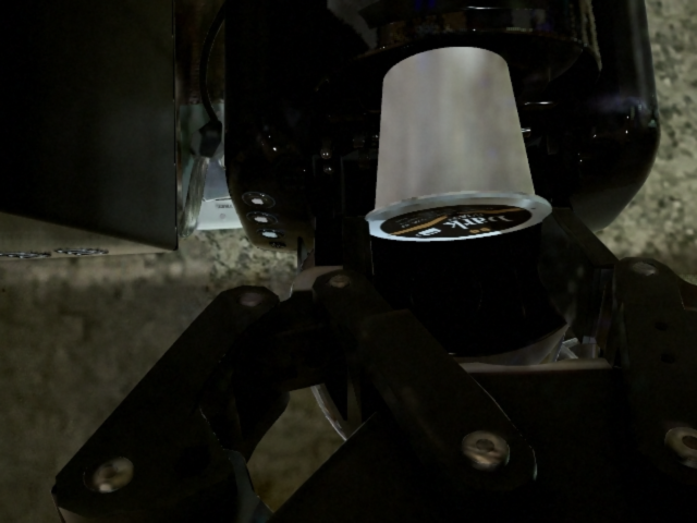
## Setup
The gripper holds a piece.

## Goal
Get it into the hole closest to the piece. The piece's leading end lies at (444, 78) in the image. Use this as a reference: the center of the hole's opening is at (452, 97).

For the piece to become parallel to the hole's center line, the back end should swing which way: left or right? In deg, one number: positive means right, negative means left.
-0.5
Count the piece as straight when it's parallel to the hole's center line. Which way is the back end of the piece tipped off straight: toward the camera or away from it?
The back end is tipped toward the camera.
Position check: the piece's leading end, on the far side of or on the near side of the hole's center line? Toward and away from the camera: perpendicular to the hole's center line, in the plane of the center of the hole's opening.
near side
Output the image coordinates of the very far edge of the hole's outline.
(453, 118)
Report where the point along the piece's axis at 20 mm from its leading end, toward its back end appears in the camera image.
(449, 144)
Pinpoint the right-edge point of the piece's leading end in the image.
(508, 70)
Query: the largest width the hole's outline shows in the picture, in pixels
140
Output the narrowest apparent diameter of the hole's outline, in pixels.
46
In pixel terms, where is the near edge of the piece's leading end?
(442, 47)
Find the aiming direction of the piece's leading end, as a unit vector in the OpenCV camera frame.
[-0.04, -0.99, 0.16]
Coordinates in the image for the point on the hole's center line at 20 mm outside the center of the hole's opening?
(455, 155)
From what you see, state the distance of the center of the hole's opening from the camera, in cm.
21.0 cm
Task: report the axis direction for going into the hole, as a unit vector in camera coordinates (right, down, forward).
[-0.05, -1.00, 0.07]
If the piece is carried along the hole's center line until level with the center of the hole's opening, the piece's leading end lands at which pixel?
(443, 64)
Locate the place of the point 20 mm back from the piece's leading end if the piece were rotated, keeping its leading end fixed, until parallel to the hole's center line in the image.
(448, 146)
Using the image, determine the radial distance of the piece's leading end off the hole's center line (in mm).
29.6
